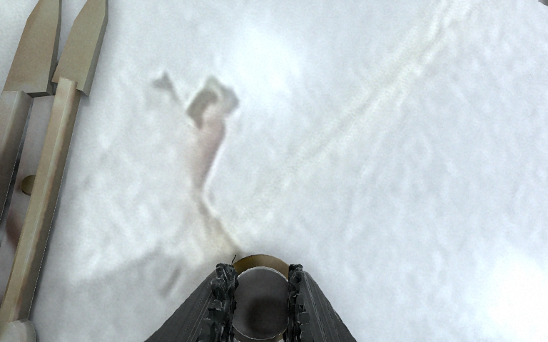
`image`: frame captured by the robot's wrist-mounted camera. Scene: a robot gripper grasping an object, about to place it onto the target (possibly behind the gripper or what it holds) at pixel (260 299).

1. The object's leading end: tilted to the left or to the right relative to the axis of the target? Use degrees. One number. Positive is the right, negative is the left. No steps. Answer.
2
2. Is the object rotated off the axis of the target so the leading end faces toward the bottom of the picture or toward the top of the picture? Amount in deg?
6° up
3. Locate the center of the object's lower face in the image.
(261, 300)
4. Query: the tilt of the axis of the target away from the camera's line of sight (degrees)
5
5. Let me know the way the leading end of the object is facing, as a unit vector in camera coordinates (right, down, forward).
[-0.01, 0.12, 0.99]
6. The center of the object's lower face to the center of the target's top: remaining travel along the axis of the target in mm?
Can't tell exactly from nearly end-on: probably 1 to 13 mm. A look from the side would help.
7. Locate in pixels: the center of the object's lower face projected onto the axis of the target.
(260, 301)
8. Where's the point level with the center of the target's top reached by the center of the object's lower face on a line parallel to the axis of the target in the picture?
(260, 298)
